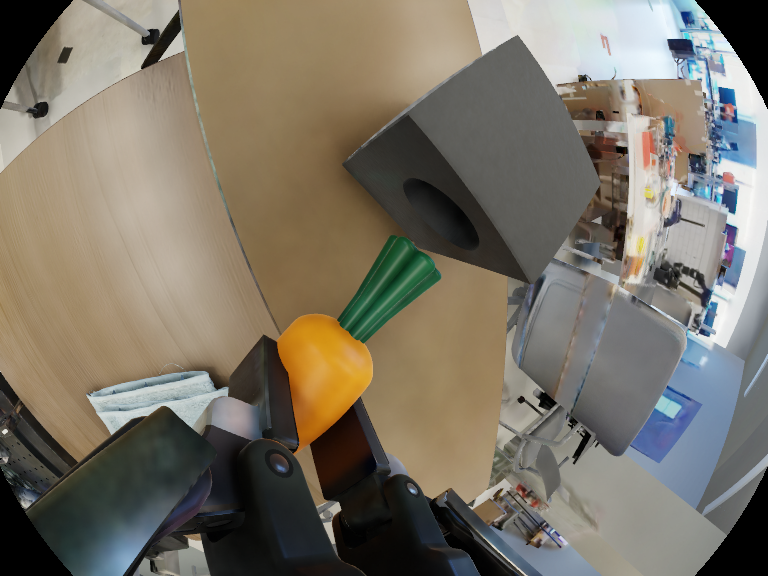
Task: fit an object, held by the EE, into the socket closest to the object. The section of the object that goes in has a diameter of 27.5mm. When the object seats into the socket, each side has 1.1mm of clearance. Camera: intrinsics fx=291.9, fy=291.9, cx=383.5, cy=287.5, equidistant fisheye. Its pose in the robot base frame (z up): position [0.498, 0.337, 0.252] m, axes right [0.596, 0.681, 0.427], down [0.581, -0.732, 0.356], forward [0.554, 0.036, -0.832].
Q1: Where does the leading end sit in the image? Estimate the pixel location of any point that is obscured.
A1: [418, 252]
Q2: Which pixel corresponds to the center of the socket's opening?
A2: [439, 215]
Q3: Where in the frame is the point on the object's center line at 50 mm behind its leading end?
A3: [311, 375]
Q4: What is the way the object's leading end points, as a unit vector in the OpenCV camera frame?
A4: [0.66, -0.75, 0.04]
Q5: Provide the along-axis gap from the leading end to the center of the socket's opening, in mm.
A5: 12.1 mm
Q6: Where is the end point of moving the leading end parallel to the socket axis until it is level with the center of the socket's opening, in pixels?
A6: [444, 225]
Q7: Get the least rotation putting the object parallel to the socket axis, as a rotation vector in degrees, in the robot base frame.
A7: [1, 0, -1]
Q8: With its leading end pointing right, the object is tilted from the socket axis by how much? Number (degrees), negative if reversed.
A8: -2
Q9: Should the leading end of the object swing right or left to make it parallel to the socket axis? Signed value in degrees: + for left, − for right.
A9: -2
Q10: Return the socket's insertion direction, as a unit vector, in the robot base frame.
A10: [0.00, 1.00, 0.00]
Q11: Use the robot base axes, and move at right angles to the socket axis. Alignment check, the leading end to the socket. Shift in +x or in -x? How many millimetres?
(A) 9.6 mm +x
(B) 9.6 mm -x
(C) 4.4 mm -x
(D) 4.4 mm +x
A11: C
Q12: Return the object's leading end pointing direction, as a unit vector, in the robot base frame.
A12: [-0.02, 1.00, -0.02]
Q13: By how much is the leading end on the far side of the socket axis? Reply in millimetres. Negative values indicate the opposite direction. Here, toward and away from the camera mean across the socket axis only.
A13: 3.5
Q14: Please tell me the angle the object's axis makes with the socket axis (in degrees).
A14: 2°
